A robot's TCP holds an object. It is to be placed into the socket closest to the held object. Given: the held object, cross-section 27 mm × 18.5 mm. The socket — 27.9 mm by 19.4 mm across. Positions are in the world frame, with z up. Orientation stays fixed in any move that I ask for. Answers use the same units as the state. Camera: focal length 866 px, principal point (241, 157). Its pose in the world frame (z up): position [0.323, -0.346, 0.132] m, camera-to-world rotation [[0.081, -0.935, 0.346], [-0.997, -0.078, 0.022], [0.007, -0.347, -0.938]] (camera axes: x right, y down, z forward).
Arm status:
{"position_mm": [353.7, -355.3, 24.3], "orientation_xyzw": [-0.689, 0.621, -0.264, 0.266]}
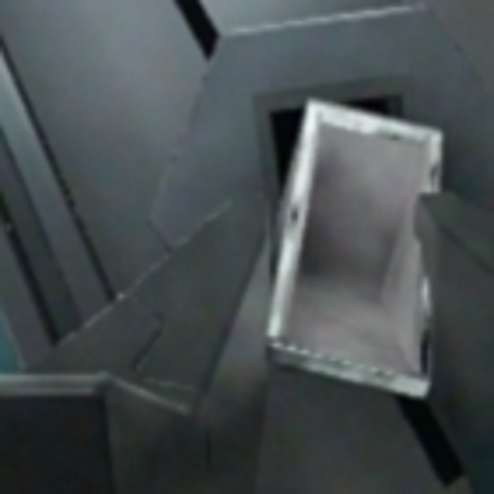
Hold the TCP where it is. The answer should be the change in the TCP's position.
[0.0, 0.0, 0.0]
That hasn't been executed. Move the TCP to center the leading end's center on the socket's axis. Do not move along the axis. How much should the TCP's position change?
[0.2, 0.0, 0.1]
